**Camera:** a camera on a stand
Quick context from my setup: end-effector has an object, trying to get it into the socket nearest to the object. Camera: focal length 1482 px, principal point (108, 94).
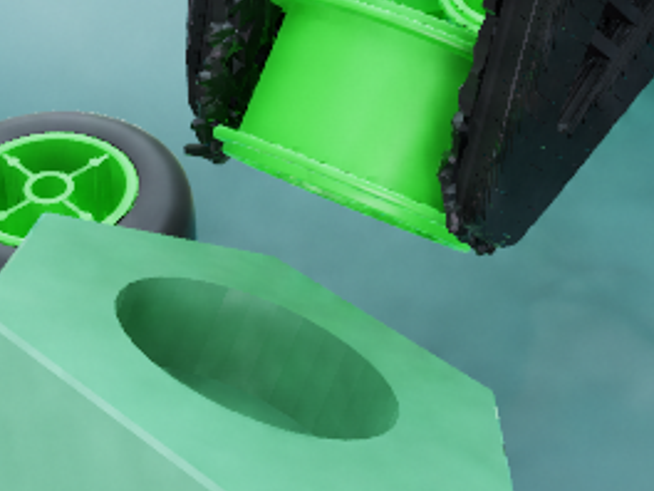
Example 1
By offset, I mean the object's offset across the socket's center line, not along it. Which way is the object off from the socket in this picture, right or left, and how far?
Right, 2 mm
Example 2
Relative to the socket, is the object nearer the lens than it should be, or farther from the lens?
Farther
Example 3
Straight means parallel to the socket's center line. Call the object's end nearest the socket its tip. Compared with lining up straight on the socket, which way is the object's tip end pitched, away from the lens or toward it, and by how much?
Toward the lens, 17°
